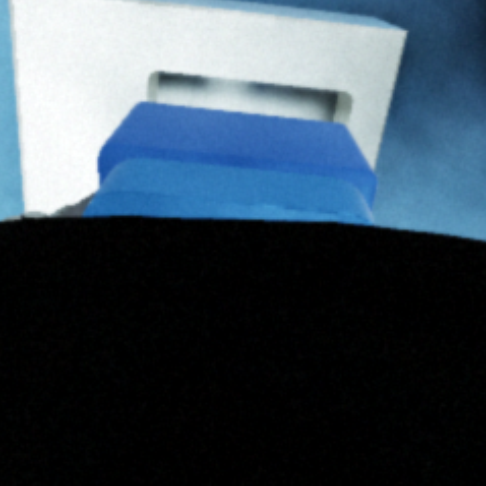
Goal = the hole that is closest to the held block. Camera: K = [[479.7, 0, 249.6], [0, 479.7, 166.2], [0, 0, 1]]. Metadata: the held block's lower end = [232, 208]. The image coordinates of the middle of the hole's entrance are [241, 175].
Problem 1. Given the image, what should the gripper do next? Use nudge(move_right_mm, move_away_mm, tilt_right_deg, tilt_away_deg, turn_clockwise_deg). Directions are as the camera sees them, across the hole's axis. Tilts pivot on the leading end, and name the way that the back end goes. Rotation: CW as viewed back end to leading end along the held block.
nudge(3.0, -4.8, 1, 0, 0)
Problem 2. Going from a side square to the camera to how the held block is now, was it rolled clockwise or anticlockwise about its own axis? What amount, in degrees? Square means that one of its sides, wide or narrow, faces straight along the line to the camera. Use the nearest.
2° clockwise
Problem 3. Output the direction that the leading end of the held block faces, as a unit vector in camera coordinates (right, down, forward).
[0.00, -0.39, 0.92]
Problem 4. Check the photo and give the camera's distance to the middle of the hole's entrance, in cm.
16.7 cm
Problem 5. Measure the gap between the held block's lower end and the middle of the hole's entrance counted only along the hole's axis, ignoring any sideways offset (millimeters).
15.0
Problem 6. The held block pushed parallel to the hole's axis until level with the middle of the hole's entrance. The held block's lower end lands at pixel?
[232, 188]
